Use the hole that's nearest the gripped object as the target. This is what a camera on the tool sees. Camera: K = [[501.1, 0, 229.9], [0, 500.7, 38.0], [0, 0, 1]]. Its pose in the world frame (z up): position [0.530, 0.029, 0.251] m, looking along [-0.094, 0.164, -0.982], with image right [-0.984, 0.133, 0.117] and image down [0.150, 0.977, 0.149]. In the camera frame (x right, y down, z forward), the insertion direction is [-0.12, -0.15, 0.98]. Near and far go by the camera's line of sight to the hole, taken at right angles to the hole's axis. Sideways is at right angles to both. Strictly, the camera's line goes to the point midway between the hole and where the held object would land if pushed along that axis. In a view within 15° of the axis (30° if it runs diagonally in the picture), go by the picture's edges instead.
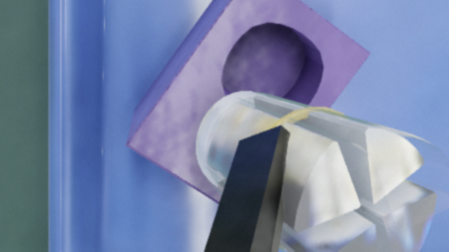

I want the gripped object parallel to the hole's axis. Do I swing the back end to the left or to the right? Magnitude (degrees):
19° left
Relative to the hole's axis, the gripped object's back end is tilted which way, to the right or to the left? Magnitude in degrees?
19° right
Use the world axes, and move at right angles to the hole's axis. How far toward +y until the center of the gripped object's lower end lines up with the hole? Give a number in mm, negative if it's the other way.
-17
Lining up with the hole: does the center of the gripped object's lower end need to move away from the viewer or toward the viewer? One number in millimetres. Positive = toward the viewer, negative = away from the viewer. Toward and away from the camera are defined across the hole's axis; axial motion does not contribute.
8
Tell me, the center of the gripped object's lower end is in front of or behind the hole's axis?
Behind
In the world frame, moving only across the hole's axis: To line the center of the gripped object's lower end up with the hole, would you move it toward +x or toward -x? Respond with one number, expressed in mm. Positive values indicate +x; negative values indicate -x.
-19
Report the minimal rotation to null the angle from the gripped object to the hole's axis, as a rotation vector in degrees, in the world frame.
[0, 20, 0]
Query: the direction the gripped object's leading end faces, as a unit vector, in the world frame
[0.35, 0.01, -0.94]
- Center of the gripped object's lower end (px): [240, 139]
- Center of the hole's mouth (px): [273, 73]
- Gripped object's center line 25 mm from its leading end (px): [276, 159]
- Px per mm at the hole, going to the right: 2.5
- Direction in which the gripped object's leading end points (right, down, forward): [-0.45, -0.08, 0.89]
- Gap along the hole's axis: 22 mm
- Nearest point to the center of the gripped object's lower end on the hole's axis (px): [285, 86]
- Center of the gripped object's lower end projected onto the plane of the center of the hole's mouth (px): [233, 121]
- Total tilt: 20°
